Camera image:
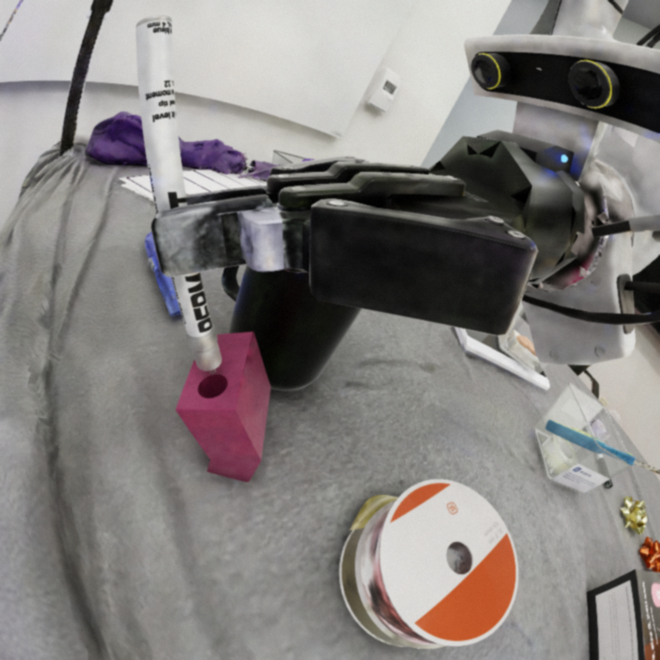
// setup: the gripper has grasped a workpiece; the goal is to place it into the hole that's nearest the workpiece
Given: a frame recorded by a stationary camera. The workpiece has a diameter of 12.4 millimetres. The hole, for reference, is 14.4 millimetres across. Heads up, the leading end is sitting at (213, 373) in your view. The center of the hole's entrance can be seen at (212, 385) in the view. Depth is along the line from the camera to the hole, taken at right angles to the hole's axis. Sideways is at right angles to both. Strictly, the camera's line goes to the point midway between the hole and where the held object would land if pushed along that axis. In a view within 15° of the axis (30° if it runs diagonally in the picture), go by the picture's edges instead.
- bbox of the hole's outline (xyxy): [197, 374, 227, 398]
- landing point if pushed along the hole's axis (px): (214, 377)
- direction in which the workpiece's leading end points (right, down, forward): [-0.01, 0.78, 0.62]
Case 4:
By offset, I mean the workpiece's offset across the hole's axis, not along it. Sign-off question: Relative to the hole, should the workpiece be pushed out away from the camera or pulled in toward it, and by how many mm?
In toward the camera, 5 mm
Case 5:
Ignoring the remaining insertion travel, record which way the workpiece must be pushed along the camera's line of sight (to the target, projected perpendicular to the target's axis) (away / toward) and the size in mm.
Toward, 5 mm
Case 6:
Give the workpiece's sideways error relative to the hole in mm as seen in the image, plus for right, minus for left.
+3 mm
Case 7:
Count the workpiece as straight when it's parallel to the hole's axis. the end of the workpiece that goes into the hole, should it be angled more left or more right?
right
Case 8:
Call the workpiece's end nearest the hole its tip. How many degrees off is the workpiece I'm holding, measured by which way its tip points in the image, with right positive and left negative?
-5°
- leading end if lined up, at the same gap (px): (210, 382)
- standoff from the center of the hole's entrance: 2 mm
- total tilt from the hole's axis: 6 deg
